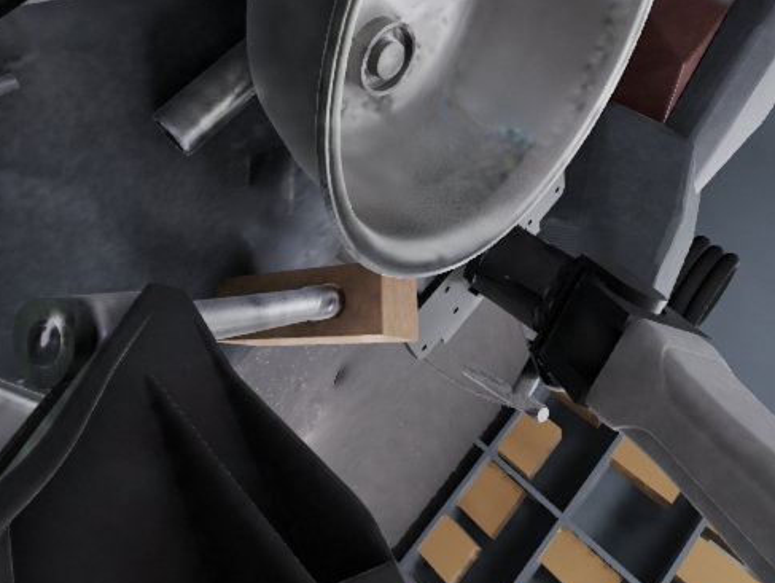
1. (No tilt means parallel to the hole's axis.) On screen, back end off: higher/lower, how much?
Lower, 9.0°

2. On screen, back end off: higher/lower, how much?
Lower, 9.0°

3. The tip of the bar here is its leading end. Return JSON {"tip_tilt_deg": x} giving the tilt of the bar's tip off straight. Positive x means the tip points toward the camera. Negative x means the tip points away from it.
{"tip_tilt_deg": -9.6}

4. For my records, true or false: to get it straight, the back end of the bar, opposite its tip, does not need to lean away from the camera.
False

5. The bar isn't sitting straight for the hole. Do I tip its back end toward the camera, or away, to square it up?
Away
